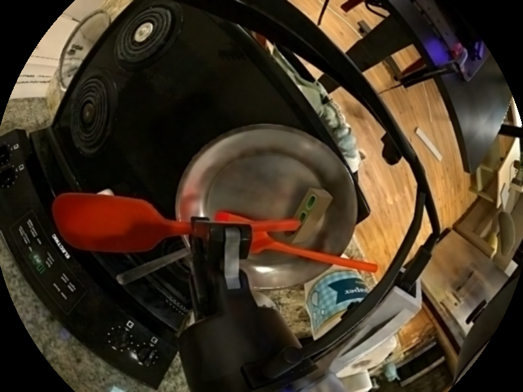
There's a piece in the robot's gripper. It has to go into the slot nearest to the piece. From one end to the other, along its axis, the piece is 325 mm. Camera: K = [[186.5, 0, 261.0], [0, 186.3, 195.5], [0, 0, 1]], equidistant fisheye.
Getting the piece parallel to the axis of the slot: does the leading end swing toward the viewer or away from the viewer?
Away
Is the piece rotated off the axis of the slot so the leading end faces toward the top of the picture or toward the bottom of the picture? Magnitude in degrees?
0 degrees
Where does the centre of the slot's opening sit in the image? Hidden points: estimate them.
[301, 218]
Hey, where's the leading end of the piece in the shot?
[298, 224]
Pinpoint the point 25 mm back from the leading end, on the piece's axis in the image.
[286, 225]
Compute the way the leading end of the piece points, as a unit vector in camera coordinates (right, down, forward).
[0.83, 0.05, 0.55]
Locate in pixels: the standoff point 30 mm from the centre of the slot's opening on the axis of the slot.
[288, 218]
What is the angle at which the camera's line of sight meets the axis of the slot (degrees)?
40
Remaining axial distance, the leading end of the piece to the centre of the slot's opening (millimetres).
Unclear at this size: about 0 to 25 mm. A closer look would settle it.
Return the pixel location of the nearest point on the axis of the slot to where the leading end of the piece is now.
[297, 218]
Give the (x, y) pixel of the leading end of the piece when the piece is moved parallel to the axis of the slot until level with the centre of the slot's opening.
[302, 224]
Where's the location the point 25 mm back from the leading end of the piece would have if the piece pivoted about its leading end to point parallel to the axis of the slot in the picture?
[287, 225]
